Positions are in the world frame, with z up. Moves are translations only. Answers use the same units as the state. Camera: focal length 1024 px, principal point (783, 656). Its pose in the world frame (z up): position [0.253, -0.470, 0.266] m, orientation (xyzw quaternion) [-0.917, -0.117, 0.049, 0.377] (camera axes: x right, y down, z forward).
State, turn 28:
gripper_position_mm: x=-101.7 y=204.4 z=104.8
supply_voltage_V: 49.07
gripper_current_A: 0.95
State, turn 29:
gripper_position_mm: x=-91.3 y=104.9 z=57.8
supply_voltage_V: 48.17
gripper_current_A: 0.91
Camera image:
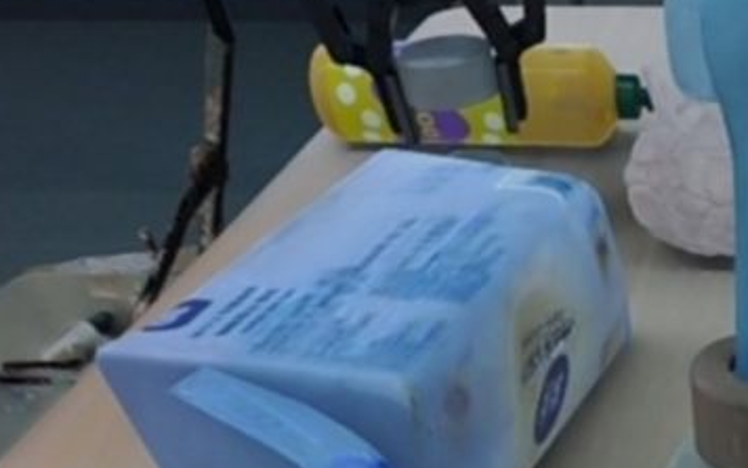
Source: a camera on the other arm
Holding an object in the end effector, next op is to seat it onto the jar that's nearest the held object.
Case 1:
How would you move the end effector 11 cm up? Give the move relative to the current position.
x=0.0 y=0.0 z=110.0
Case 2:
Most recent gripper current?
0.91 A
